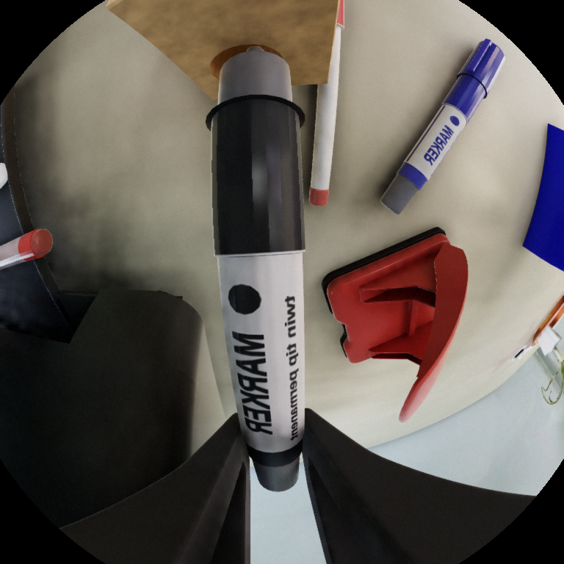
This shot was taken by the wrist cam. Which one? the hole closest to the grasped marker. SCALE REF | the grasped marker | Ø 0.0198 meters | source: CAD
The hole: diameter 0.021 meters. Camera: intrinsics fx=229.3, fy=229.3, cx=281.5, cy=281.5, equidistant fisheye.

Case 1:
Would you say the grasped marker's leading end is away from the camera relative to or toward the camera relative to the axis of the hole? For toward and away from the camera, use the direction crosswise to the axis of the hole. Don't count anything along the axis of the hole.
toward
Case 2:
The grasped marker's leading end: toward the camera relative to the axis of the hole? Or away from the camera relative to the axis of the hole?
toward
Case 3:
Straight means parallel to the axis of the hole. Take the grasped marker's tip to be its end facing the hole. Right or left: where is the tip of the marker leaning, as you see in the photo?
right
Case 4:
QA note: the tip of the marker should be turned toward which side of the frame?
Left
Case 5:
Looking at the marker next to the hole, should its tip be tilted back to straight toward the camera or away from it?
Its tip should be tilted back toward the camera.
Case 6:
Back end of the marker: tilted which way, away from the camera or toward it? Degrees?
Toward the camera, 8°
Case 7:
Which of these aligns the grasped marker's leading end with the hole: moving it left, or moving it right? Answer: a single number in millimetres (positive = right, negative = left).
-2.5
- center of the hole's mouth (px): [246, 66]
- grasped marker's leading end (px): [255, 48]
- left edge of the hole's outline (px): [210, 71]
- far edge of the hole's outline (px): [248, 83]
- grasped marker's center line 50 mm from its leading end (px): [259, 247]
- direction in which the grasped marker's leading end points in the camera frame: [-0.04, -0.98, -0.17]
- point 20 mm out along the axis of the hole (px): [251, 122]
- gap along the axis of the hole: 2.5 mm
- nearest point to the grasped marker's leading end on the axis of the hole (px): [247, 72]
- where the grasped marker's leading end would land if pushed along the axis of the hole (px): [254, 42]
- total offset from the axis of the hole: 11.5 mm
